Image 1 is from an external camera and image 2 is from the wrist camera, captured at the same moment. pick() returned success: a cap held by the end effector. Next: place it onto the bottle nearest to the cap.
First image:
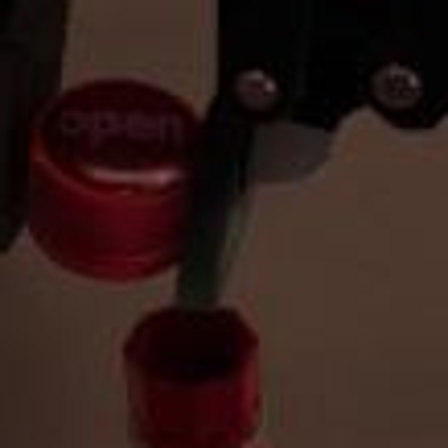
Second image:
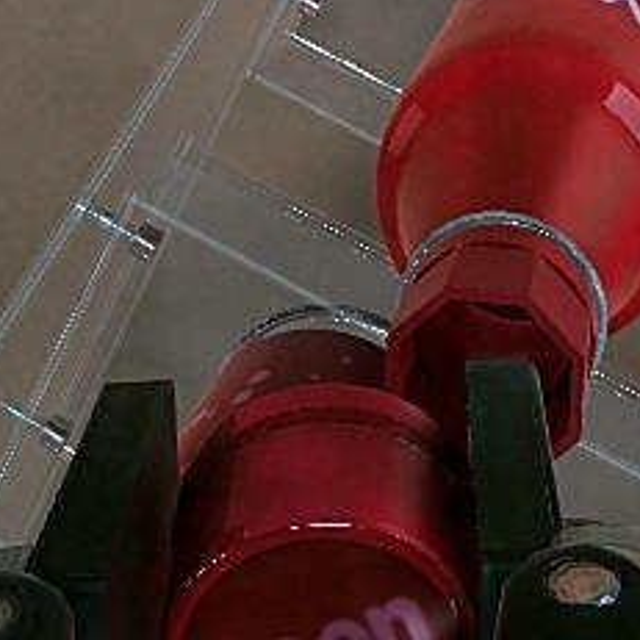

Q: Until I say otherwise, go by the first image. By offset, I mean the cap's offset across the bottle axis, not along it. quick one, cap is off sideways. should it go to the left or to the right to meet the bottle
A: to the right
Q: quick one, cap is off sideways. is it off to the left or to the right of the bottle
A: to the left
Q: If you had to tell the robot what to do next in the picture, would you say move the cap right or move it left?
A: I'd say move it right.
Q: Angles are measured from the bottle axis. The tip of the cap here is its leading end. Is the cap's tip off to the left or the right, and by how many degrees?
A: The left, 6.8°
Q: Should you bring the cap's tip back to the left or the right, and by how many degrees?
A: The right, 6.8°
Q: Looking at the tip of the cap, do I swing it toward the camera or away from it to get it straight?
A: Toward
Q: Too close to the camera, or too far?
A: Too far.
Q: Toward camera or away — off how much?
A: 3 mm away from the camera.
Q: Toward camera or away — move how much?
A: 3 mm toward the camera.
